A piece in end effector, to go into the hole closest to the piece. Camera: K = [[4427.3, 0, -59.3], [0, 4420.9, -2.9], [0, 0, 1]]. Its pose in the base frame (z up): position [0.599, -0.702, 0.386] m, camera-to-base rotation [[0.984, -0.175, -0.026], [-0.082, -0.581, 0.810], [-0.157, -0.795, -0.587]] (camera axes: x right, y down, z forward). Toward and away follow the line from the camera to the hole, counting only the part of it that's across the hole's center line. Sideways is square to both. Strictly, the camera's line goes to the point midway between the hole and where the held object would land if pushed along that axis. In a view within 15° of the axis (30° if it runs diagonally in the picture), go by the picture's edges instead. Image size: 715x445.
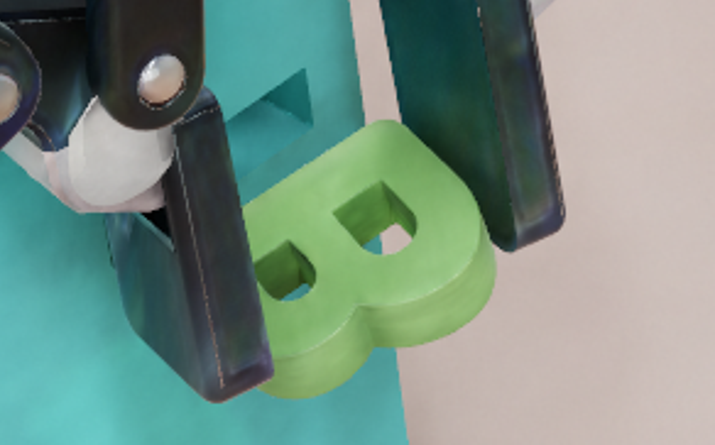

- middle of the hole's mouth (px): (209,166)
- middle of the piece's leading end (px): (284,205)
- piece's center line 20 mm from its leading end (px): (379,312)
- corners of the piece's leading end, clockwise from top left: (164,256), (386,110), (403,155), (183,299)
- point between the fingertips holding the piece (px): (333,282)
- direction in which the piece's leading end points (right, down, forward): [-0.46, -0.55, 0.70]
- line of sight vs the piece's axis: 50.2 deg
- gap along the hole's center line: 13.2 mm
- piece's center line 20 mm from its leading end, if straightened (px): (414,278)
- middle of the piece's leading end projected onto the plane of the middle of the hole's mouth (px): (203,159)
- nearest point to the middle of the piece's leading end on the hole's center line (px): (291,213)
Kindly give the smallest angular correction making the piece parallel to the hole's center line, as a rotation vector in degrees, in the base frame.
[-4, -3, 14]
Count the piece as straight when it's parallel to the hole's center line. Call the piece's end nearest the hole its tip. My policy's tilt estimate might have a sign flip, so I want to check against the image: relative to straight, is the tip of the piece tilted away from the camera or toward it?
The tip is tilted away from the camera.
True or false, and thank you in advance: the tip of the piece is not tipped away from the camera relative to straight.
False
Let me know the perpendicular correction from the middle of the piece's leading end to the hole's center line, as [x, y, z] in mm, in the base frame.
[0.6, 0.5, -1.6]
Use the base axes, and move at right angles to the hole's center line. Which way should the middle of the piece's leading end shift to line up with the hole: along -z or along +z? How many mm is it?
-z, 1.6 mm
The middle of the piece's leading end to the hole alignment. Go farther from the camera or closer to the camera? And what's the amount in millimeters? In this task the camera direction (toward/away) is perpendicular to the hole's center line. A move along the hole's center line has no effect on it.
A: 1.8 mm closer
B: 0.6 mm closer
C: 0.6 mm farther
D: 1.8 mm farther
D
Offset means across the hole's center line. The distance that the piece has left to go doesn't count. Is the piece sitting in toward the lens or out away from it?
in
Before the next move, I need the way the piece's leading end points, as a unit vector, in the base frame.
[-0.37, 0.92, 0.09]
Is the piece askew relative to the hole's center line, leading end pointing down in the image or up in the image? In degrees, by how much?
up, 14.5 deg
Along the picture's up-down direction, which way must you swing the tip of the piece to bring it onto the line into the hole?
Downward
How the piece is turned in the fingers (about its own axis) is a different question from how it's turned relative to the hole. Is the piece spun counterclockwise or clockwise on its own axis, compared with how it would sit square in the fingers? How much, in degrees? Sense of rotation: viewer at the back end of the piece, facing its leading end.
counterclockwise, 12.8 deg
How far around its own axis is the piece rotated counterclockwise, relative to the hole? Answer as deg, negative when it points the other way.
13.3
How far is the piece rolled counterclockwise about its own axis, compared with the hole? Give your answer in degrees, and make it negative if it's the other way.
13.3
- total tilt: 15.2 deg
